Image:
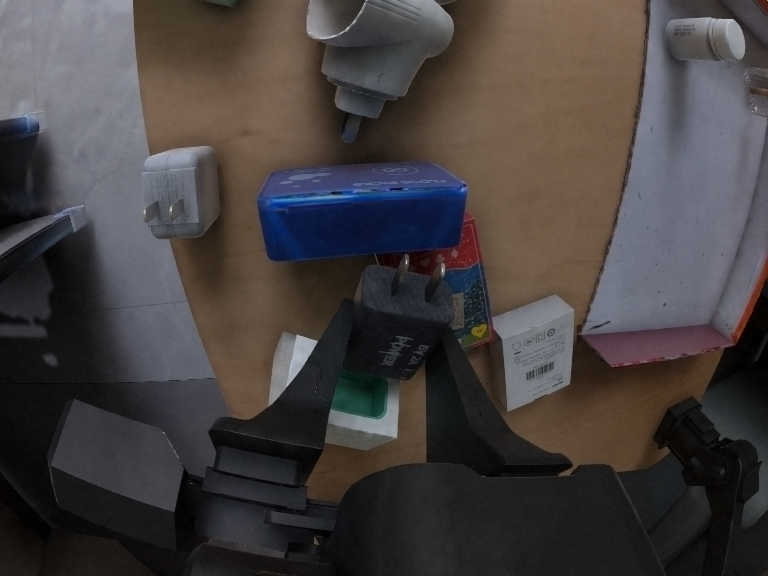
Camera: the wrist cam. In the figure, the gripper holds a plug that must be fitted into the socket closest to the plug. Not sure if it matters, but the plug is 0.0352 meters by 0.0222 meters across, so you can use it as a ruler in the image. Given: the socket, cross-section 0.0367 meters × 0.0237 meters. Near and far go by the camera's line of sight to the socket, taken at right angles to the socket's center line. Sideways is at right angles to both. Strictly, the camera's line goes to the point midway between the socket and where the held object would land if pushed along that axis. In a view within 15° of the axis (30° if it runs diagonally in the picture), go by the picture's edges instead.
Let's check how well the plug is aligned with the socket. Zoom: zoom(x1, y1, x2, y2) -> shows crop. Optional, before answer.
zoom(250, 190, 550, 490)
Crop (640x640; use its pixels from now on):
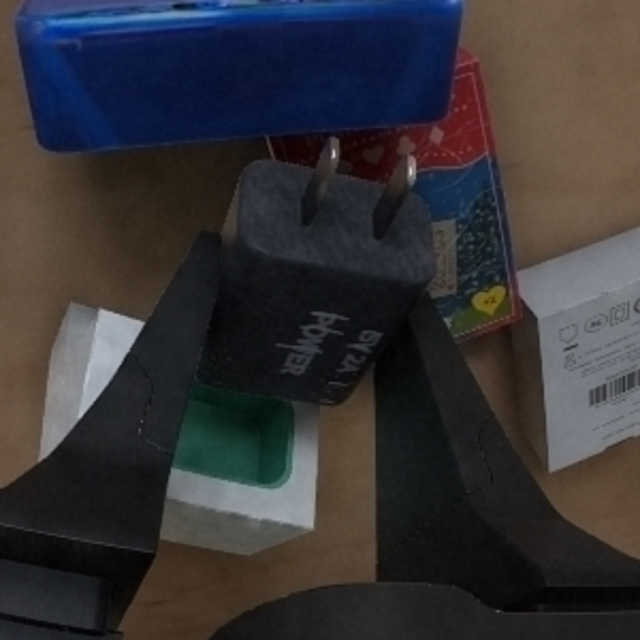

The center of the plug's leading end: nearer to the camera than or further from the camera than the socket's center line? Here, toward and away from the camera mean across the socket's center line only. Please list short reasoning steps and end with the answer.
Leading end at (271, 355), socket at (216, 424)
Gap along the axis ≈ 23.8 mm
Pushed straight in, it lands at (226, 392)
Its miss has a component of 27.9 px further from the camera
Scale that way ≈ 3.69 px/mm
Offset = 27.9 / 3.69 = 7.6 mm
So: further

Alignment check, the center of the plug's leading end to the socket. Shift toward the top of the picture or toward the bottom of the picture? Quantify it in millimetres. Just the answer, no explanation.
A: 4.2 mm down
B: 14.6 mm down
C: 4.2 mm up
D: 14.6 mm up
A

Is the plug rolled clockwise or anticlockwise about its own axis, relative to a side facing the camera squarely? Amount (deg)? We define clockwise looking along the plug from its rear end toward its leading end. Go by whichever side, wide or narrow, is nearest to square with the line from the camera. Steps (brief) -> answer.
Across its leading end, its midline runs from (189, 341) to (349, 367)
Square to the camera, that would run from (198, 317) to (345, 392)
So it's rolled about 21° anticlockwise
So: anticlockwise, 21°

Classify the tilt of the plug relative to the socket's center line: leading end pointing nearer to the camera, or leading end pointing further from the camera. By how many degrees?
further, 3°

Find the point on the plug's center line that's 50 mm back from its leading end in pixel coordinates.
(350, 200)

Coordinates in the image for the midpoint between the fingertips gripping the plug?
(296, 265)

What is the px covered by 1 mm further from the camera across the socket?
3.8

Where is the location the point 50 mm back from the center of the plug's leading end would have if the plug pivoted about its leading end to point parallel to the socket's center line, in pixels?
(404, 239)

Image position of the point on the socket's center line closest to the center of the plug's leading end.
(261, 389)
